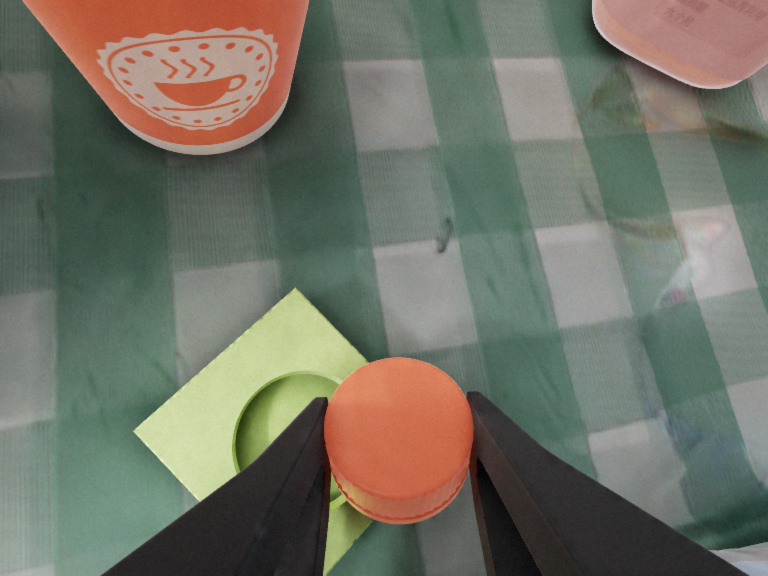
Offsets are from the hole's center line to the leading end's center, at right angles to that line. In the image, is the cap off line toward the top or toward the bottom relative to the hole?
Toward the bottom
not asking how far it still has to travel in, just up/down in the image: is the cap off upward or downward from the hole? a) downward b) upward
a
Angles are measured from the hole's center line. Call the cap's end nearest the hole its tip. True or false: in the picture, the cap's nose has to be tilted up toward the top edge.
True
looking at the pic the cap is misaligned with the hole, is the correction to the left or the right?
to the left
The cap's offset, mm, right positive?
22 mm
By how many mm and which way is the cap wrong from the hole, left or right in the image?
22 mm right
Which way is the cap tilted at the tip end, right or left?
Right
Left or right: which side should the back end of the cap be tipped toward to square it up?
Right
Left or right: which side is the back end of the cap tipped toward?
Left
